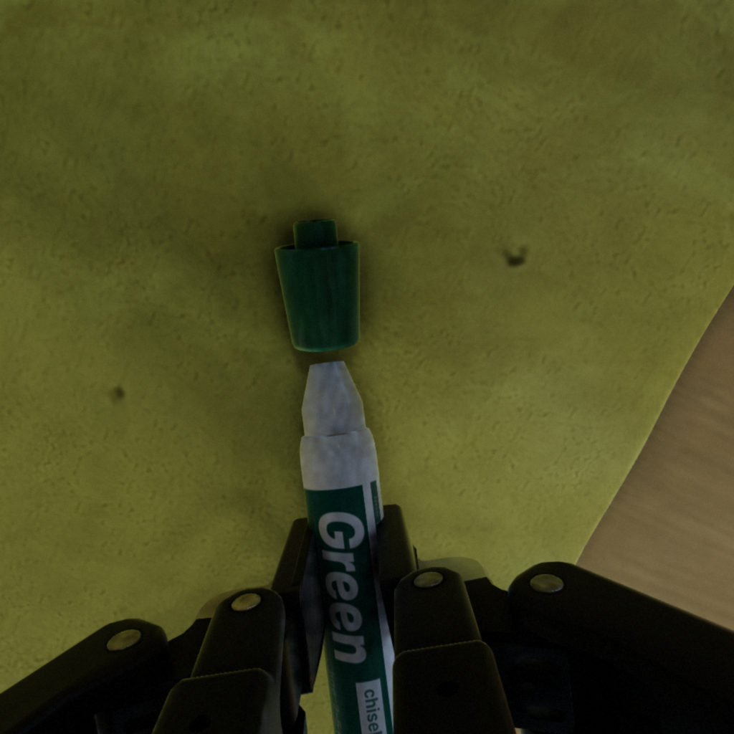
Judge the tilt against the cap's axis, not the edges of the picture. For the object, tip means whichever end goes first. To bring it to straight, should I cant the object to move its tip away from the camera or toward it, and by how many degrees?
Tip toward the camera, 20°

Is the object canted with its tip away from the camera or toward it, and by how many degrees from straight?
Tip away from the camera, 20°

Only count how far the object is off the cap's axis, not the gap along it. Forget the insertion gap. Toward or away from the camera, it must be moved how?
Away from the camera
